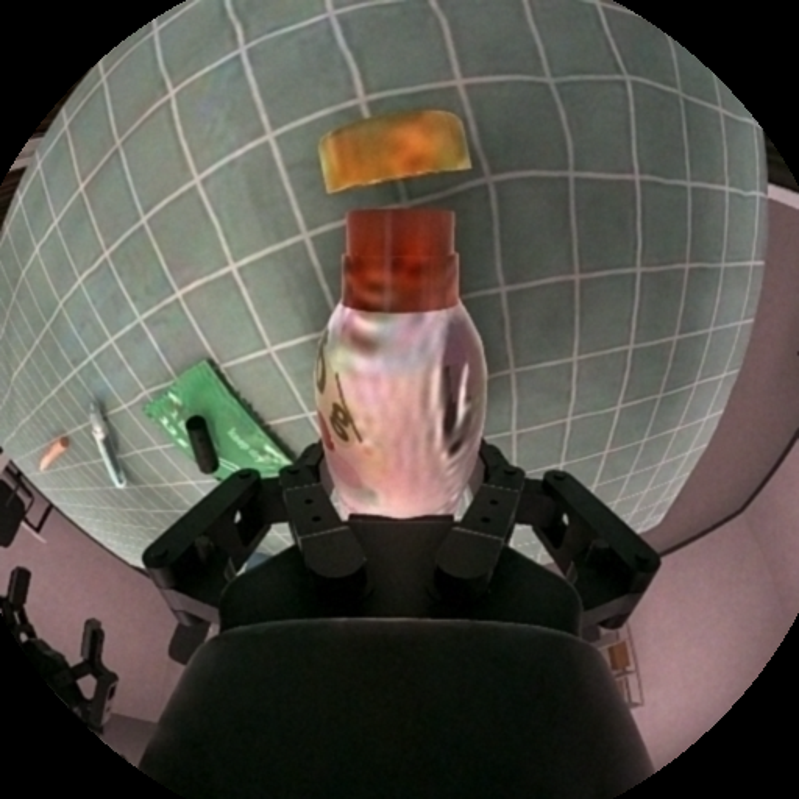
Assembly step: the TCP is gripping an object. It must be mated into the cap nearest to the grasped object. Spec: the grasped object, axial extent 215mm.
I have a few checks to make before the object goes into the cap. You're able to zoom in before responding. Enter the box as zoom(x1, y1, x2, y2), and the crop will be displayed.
zoom(180, 60, 570, 450)
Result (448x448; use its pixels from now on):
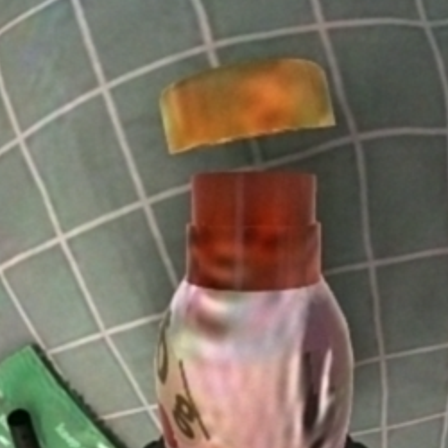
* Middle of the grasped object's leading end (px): [253, 172]
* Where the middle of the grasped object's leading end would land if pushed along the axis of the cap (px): [245, 136]

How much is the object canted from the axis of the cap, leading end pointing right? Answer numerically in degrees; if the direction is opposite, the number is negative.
+10

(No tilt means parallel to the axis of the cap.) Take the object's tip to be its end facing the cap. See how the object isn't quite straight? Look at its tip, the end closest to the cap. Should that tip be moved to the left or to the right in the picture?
Left
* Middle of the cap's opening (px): [251, 134]
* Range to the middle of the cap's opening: 9.9 cm

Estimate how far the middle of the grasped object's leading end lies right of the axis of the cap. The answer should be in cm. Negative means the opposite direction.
-0.16

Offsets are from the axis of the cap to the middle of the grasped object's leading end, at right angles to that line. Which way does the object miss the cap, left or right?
left

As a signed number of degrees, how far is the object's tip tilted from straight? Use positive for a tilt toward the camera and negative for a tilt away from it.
-8°

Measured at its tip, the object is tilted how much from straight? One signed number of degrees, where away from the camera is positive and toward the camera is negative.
+8°
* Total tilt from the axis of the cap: 13°
